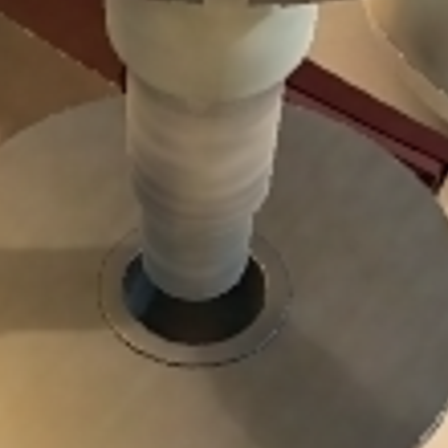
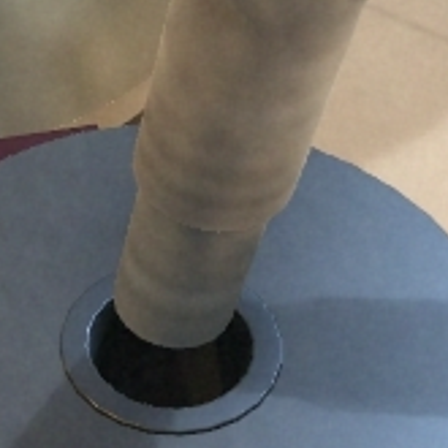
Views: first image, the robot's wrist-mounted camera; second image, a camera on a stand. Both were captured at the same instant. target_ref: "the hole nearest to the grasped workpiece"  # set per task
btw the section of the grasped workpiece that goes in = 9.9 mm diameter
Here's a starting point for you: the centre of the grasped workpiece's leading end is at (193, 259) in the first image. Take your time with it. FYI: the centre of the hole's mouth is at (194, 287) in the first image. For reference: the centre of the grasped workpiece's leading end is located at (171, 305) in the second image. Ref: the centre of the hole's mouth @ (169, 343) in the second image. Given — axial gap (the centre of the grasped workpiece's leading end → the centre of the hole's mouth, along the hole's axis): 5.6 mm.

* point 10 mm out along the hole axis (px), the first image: (196, 236)
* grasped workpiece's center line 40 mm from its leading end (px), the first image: (207, 50)
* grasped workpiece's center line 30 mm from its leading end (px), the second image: (243, 71)
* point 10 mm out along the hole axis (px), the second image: (175, 272)
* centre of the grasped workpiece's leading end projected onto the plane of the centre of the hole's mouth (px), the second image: (167, 343)
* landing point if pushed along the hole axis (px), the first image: (193, 286)

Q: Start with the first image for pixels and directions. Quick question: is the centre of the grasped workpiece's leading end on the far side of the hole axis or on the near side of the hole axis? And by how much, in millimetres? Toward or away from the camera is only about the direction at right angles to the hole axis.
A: 0 mm

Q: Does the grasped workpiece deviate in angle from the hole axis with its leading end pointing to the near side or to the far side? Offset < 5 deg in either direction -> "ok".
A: far side

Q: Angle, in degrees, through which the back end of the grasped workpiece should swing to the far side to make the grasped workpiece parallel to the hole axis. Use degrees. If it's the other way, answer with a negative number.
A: 7.7

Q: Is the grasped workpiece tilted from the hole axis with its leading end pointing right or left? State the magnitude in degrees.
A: left, 0.8 deg

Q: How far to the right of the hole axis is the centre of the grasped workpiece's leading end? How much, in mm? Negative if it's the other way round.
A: 0
